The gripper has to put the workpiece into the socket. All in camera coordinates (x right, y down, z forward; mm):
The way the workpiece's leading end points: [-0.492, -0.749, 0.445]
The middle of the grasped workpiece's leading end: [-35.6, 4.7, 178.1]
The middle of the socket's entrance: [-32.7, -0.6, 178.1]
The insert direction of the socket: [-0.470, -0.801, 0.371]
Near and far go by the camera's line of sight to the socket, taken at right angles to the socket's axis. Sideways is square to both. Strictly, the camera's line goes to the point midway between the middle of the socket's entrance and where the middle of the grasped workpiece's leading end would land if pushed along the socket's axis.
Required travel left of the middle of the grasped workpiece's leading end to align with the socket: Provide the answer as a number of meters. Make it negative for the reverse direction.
-0.0049
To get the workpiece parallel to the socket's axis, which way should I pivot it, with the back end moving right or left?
Left
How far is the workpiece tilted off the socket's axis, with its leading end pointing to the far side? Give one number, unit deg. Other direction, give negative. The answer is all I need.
5
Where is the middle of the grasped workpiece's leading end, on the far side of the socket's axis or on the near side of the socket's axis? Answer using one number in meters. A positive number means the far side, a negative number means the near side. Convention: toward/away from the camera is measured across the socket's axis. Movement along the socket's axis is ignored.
0.0021
